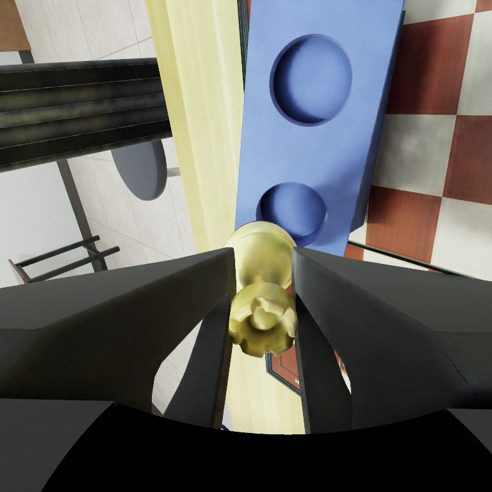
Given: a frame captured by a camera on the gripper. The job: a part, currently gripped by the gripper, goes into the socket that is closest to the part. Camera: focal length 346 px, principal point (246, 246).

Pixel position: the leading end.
(260, 251)
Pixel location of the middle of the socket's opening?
(290, 216)
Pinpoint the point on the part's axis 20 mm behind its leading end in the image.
(261, 282)
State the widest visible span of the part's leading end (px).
68
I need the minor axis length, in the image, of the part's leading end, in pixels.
61
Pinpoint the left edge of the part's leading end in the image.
(226, 244)
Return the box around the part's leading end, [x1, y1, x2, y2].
[226, 220, 294, 281]
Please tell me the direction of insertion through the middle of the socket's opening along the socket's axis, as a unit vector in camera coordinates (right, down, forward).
[0.19, -0.42, 0.88]
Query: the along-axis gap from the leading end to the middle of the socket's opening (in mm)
25.9
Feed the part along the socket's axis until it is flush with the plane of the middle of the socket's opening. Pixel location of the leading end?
(270, 224)
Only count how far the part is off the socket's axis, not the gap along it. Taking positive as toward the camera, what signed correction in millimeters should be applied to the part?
+5.6 mm
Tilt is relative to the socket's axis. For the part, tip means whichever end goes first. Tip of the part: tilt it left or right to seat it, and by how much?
Right by 10°
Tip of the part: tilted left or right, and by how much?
Left by 10°
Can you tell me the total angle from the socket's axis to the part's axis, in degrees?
10
